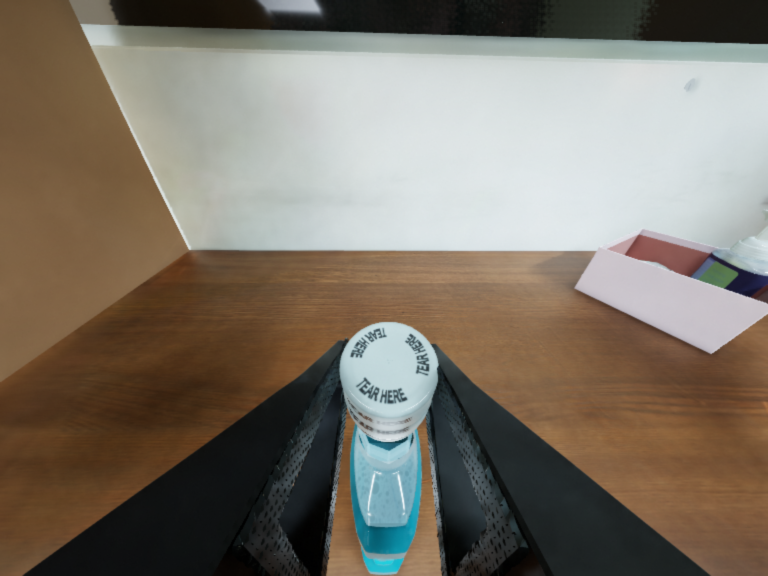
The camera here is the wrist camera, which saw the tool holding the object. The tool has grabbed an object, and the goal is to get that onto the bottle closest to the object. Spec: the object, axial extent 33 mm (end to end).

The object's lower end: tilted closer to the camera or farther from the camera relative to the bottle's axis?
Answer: farther

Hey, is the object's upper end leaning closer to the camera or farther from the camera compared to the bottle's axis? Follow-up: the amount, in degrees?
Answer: closer, 11°

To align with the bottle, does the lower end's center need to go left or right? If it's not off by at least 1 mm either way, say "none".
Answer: none

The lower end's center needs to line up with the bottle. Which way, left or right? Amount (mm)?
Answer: right, 0.2 mm
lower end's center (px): [387, 396]
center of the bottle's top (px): [386, 421]
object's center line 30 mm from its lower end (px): [389, 364]
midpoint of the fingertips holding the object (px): [388, 351]
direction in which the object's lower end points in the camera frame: [0.00, 0.68, 0.73]
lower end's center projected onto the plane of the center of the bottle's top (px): [386, 420]
